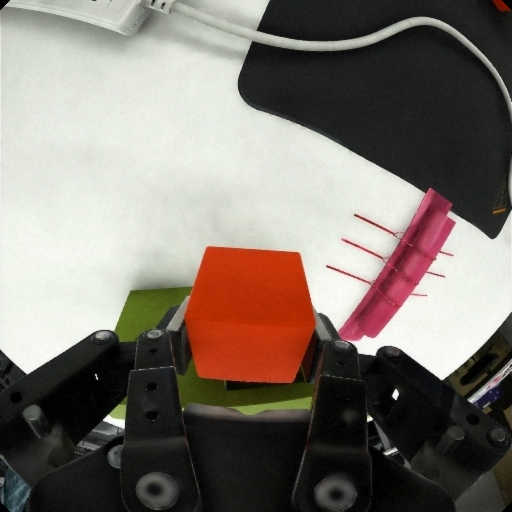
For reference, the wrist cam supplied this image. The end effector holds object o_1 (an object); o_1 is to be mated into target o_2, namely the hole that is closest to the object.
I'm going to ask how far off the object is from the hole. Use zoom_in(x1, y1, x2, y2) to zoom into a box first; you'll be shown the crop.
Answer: zoom_in(150, 240, 350, 440)
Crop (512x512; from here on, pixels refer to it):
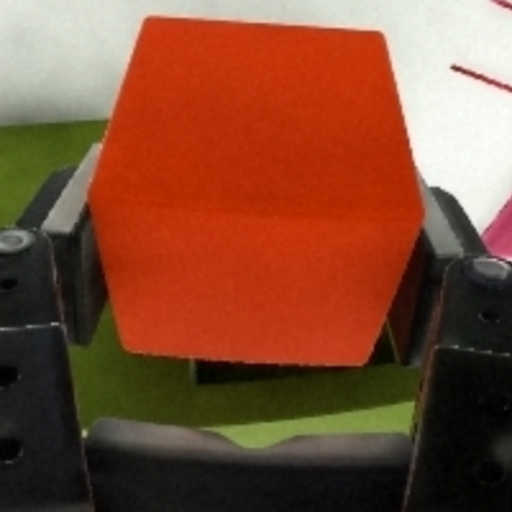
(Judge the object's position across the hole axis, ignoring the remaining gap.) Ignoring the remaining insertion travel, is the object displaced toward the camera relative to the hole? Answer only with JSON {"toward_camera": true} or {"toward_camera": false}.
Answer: {"toward_camera": true}
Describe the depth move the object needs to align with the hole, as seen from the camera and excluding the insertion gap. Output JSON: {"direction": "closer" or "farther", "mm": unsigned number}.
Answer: {"direction": "farther", "mm": 7}
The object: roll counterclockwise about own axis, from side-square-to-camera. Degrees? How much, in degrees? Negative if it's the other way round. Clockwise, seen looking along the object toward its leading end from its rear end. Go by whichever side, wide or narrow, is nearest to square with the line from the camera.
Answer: 1
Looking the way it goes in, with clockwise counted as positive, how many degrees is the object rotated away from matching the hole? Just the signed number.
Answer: +7
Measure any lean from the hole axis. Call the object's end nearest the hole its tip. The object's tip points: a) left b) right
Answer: a
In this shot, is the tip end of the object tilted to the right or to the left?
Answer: It's tilted to the left.
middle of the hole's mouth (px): (287, 288)
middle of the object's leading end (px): (249, 267)
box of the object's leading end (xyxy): [121, 179, 367, 368]
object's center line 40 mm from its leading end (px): (259, 138)
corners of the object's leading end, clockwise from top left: (155, 179), (350, 191), (367, 368), (121, 354)
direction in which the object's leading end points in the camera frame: [-0.07, 0.83, 0.56]
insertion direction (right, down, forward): [0.03, 0.84, 0.55]
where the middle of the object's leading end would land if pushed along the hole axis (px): (253, 312)
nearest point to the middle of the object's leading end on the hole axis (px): (286, 242)
